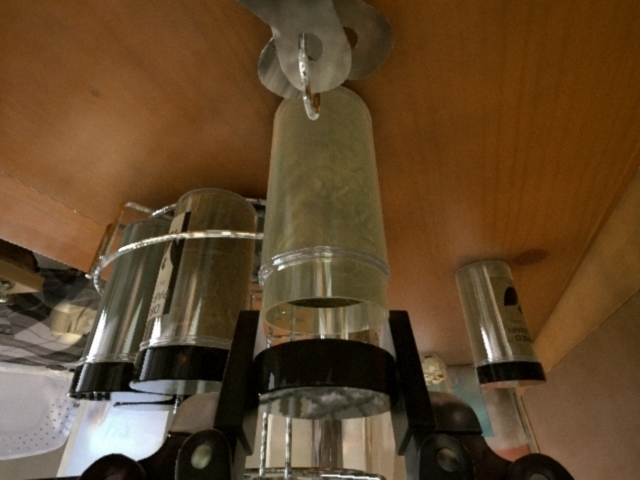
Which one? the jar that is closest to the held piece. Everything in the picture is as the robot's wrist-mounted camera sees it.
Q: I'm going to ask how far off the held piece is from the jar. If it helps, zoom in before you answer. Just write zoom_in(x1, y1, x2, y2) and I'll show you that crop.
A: zoom_in(220, 200, 490, 470)
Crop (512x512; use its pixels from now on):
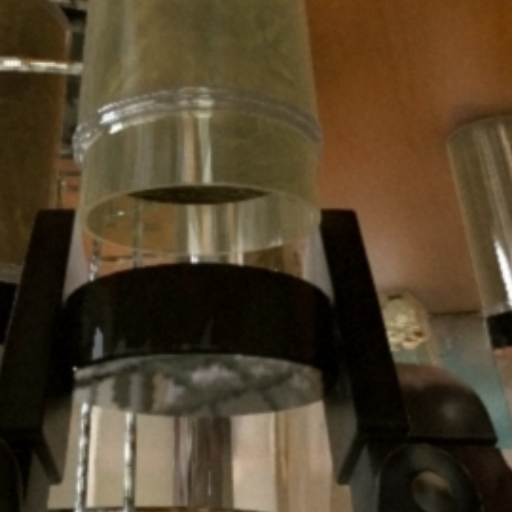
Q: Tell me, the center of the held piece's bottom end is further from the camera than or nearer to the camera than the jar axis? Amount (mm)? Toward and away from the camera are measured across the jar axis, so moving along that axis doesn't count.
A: further, 10 mm
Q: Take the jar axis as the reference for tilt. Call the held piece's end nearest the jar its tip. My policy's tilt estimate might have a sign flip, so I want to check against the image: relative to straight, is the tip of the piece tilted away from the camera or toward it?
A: The tip is tilted away from the camera.
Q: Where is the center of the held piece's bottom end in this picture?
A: (197, 312)
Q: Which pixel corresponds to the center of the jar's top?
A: (199, 224)
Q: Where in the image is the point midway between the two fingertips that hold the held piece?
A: (198, 238)
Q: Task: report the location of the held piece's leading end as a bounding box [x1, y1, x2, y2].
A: [64, 260, 330, 348]
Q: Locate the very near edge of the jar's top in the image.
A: (198, 181)
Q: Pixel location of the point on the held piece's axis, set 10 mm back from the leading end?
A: (198, 375)
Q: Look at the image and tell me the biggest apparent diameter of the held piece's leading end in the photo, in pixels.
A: 266 px
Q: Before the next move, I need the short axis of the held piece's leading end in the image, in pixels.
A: 88 px
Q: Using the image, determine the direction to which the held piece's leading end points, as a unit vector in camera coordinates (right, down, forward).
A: [0.00, -0.79, 0.62]
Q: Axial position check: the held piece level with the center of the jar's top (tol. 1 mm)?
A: no
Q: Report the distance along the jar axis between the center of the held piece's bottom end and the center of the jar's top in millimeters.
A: 12 mm
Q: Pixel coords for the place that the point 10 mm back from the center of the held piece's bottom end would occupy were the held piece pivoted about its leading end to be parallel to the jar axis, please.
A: (198, 376)
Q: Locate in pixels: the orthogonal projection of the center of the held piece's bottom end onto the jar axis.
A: (200, 301)
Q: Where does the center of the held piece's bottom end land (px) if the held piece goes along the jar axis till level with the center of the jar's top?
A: (197, 240)
